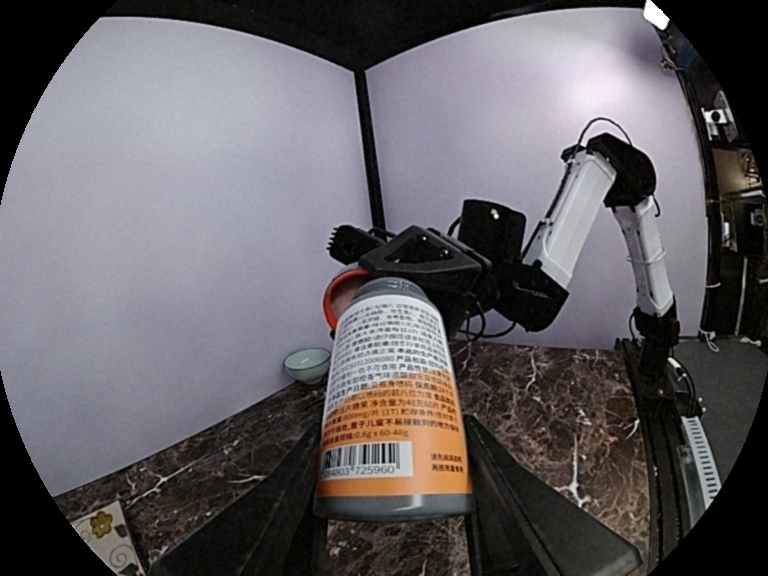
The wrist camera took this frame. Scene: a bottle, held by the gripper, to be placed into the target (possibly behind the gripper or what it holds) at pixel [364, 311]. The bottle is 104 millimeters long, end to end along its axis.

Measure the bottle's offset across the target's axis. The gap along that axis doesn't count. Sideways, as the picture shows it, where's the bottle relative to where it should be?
Too far right
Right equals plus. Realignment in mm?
-14 mm
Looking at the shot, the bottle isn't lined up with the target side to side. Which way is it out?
Right
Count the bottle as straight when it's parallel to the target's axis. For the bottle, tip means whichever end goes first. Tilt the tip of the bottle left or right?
Right
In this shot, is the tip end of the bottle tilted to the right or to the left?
It's tilted to the left.
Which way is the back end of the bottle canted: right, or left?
It's canted right.
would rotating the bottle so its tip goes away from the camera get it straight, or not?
yes
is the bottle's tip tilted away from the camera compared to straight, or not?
no
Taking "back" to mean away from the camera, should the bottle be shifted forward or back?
back
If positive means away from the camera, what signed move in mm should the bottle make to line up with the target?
+9 mm
